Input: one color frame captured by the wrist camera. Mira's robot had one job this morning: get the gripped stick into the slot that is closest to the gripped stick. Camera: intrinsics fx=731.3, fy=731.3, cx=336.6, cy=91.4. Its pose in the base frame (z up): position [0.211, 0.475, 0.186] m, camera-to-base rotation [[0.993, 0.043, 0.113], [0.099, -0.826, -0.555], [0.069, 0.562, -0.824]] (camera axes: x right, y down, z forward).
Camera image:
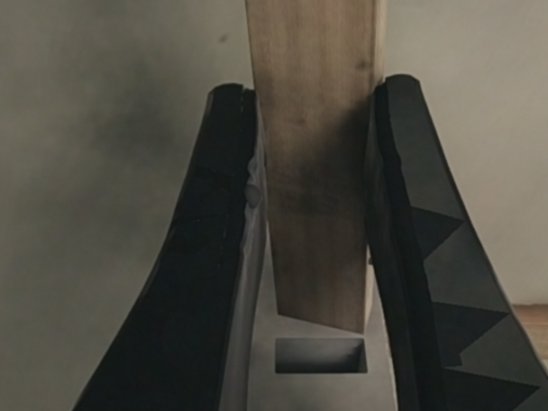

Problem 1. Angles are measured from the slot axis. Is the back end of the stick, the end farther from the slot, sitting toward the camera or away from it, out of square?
Toward the camera
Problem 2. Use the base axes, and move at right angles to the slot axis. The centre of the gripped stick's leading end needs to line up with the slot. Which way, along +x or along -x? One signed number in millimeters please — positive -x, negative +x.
-0.4
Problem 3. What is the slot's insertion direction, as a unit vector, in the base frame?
[0.00, -1.00, 0.00]
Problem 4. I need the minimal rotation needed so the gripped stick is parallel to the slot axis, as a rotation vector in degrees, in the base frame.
[-7, 0, -6]
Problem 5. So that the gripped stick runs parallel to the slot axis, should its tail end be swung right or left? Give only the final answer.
Right
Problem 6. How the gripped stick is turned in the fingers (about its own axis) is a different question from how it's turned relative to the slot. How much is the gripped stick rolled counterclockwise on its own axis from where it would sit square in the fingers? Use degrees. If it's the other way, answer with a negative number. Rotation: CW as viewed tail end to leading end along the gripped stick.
-16
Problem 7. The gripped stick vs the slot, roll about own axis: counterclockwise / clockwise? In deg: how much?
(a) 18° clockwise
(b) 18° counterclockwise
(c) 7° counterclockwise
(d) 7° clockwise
a
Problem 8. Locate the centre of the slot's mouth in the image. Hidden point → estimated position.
(320,355)
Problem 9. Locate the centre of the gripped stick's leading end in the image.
(324,310)
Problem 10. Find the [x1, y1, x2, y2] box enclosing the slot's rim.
[275, 337, 368, 373]
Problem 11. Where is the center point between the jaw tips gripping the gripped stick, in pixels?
(316,120)
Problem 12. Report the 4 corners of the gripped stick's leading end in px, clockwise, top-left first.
(287,285), (372,303), (364,336), (277,316)
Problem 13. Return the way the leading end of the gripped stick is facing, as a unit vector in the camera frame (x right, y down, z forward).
[0.00, 0.75, 0.66]
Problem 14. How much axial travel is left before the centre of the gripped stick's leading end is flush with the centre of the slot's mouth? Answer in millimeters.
14.3 mm
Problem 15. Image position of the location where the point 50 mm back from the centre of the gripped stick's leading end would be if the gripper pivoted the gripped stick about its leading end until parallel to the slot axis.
(352,104)
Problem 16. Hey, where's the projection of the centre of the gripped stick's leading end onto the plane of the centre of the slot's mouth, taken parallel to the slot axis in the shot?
(318,355)
